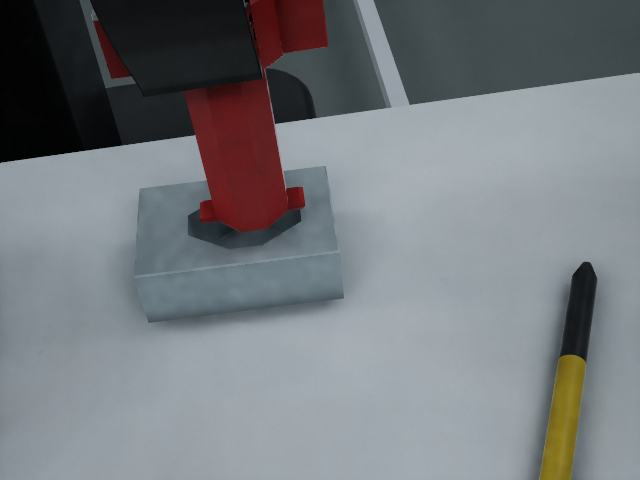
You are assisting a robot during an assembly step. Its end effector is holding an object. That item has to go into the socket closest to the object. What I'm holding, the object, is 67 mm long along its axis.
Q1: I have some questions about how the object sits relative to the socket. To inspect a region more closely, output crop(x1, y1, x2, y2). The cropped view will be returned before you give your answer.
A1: crop(180, 0, 430, 250)
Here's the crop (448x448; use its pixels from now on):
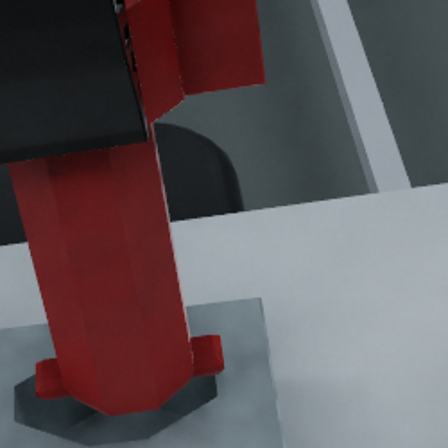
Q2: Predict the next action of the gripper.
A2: Tilt the object's back end 4° nearer to the camera, pivoting on its bottom. Move the object 3 mm to the left and 2 mm further from the camera. Then guide it straight in.
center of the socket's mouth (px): (114, 391)
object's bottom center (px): (131, 376)
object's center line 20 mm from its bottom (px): (109, 274)
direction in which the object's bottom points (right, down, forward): [0.11, 0.73, 0.67]
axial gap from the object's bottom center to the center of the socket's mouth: 4 mm
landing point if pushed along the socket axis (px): (135, 396)
